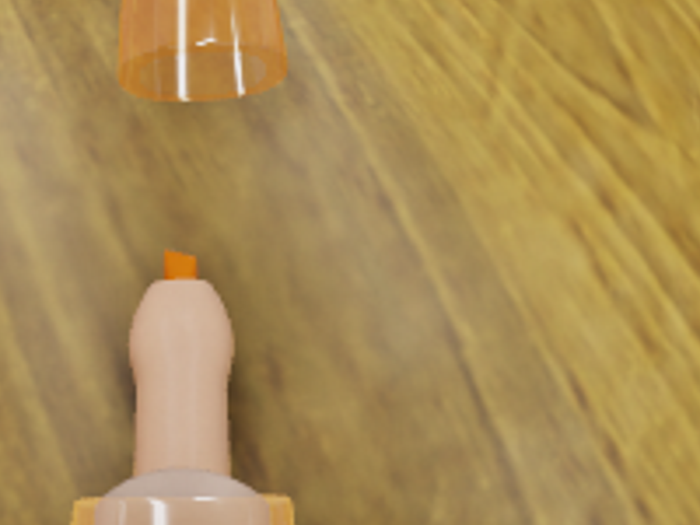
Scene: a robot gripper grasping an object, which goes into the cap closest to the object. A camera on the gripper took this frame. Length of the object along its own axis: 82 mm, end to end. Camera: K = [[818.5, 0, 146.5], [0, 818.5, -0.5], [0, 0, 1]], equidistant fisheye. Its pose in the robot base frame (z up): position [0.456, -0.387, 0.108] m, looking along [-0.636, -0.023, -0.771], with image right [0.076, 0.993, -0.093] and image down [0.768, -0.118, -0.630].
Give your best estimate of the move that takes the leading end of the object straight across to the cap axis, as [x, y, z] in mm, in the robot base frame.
[0.3, 4.3, 2.4]
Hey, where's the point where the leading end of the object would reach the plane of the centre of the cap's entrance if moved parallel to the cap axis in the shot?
(173, 85)
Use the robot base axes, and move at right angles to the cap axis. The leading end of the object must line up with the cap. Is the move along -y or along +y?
+y
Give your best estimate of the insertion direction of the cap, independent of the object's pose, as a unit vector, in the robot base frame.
[-1.00, 0.06, 0.00]
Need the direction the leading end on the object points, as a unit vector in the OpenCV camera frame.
[0.01, -0.76, 0.66]
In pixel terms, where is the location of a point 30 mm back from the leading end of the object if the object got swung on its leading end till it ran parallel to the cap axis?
(186, 476)
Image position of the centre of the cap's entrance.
(202, 74)
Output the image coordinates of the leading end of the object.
(179, 250)
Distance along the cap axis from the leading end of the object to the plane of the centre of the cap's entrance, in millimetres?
26 mm
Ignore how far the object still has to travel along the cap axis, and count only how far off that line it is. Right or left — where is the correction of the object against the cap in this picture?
Right
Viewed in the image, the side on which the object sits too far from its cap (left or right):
Left
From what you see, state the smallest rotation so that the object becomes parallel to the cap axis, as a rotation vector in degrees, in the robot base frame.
[0, 2, 1]
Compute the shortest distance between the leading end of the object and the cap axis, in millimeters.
5 mm
